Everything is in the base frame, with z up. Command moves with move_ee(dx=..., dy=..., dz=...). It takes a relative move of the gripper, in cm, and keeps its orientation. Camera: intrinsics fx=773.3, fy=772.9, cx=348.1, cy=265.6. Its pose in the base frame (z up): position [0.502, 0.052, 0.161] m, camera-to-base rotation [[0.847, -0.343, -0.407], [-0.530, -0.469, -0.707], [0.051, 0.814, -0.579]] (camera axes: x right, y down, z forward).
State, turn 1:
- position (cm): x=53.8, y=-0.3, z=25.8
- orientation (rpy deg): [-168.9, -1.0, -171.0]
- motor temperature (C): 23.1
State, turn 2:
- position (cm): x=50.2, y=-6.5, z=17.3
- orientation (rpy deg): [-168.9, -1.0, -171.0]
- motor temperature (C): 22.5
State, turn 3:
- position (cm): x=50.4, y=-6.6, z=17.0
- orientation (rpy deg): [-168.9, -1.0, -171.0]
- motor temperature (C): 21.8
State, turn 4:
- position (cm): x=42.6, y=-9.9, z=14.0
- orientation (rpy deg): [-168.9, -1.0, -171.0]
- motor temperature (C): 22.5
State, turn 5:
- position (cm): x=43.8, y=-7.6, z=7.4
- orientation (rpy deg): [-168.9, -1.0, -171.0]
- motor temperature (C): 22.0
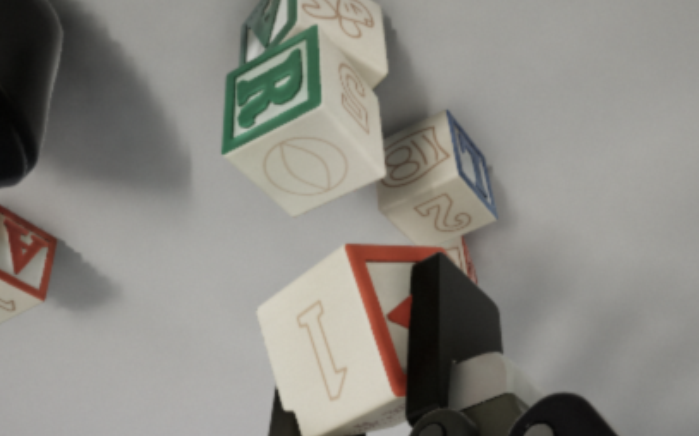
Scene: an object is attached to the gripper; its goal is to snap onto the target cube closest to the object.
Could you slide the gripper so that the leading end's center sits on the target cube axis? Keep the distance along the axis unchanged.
move_ee(dx=-1.2, dy=-0.3, dz=0.0)
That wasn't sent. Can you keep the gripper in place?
move_ee(dx=0.0, dy=0.0, dz=0.0)
